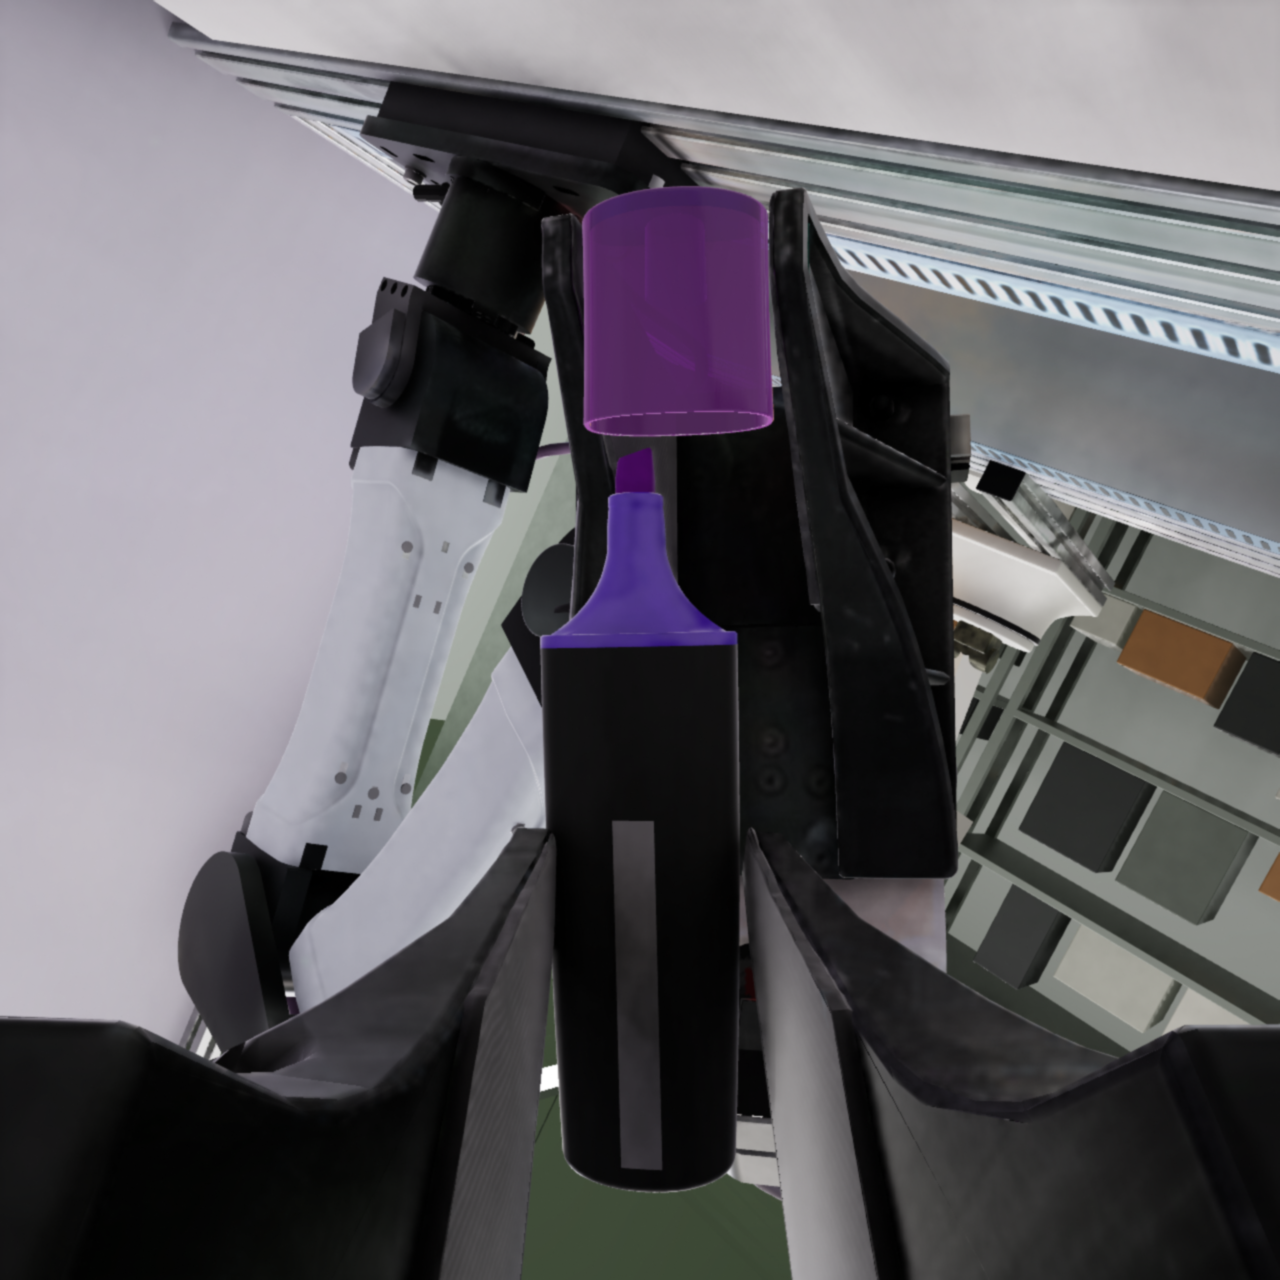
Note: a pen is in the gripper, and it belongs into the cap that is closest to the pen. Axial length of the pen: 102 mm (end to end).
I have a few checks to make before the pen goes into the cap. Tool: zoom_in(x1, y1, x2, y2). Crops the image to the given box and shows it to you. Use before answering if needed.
zoom_in(370, 300, 860, 790)
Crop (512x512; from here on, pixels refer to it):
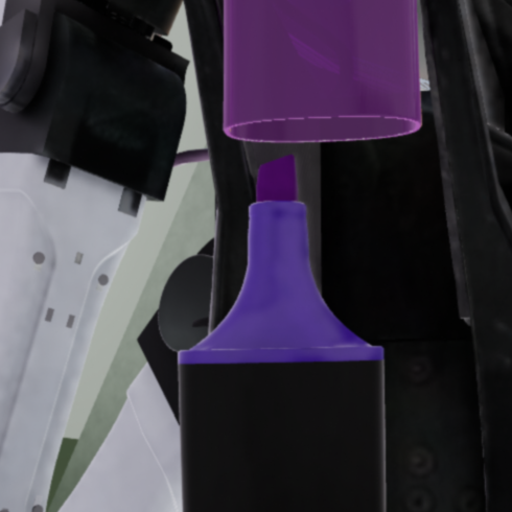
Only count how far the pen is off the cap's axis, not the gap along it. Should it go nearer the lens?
No
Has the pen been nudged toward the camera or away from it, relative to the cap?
Toward it
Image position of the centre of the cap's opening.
(322, 129)
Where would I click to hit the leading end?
(277, 155)
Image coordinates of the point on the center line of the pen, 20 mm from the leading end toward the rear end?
(280, 304)
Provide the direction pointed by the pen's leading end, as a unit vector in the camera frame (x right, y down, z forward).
[-0.02, -1.00, 0.00]
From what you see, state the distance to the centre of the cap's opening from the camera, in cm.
15.3 cm
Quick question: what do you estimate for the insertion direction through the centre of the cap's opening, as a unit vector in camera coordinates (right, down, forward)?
[-0.02, -1.00, 0.00]
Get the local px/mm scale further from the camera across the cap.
1.5
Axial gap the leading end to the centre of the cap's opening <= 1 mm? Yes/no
No
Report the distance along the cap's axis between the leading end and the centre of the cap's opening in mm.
3.8 mm
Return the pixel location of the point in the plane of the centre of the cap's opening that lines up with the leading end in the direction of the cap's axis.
(276, 126)
